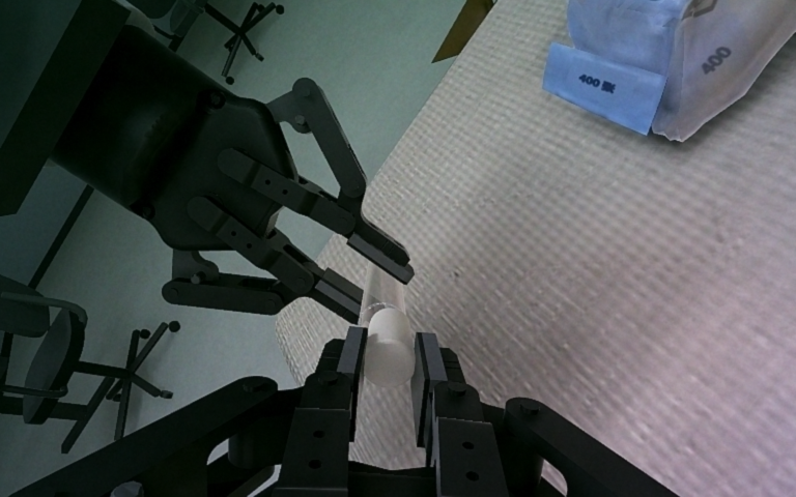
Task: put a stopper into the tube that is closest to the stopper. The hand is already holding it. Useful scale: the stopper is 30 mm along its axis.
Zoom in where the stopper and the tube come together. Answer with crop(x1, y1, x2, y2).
crop(330, 280, 440, 390)
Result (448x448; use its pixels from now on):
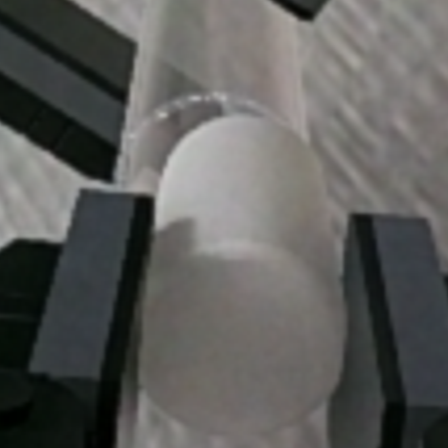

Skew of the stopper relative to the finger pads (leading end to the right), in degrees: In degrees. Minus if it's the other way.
0

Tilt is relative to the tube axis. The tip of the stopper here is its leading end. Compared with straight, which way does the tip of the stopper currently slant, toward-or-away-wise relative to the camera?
Toward the camera

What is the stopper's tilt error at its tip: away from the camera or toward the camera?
The tip is off by 7° toward the camera.

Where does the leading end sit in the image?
(243, 184)

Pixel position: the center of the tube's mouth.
(214, 188)

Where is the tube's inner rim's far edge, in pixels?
(213, 270)

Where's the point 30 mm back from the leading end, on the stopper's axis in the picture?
(237, 348)

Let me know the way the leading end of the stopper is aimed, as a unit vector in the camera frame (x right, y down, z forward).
[0.00, -0.31, 0.95]

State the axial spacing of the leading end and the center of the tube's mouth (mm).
1 mm

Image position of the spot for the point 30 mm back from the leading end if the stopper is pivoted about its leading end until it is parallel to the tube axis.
(244, 310)

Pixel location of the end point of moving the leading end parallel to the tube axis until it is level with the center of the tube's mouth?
(243, 180)

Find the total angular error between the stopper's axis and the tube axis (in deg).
7 degrees
